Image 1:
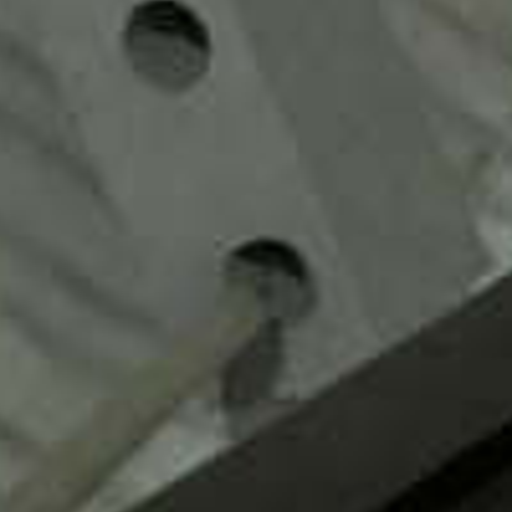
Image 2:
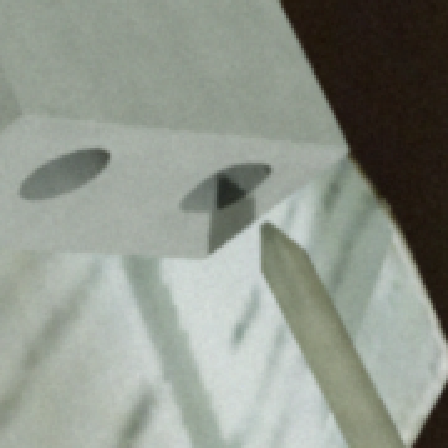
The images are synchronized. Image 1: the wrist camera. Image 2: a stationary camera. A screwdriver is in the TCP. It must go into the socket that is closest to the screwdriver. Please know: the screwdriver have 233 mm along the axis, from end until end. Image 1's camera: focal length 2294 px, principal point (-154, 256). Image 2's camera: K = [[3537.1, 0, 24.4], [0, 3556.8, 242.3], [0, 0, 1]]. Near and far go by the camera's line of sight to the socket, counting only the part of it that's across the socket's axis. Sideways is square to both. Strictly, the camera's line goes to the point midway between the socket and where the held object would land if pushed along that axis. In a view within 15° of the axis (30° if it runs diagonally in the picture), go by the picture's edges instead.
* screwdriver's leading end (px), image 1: (265, 287)
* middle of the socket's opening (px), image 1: (269, 284)
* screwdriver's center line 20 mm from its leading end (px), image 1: (186, 363)
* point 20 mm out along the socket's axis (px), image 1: (189, 357)
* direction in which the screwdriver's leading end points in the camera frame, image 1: [0.54, -0.38, 0.75]
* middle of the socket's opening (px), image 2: (225, 188)
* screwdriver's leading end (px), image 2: (264, 223)
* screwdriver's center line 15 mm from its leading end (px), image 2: (321, 335)
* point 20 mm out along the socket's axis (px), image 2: (294, 338)
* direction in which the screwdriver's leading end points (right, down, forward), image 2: [-0.40, -0.84, 0.37]
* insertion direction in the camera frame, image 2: [-0.37, -0.86, 0.36]
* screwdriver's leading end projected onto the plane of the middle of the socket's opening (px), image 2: (239, 169)
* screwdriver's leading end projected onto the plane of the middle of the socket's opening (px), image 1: (293, 262)

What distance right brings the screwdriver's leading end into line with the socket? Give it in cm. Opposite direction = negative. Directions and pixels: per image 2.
-0.24

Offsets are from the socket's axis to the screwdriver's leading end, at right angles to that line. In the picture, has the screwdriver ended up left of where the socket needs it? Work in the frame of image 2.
No

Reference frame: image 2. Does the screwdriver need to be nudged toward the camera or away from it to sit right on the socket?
Away from it

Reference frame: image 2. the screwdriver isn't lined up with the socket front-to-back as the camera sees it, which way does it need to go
back, away from the camera

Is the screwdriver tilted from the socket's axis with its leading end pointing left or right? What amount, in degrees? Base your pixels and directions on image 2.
2° left
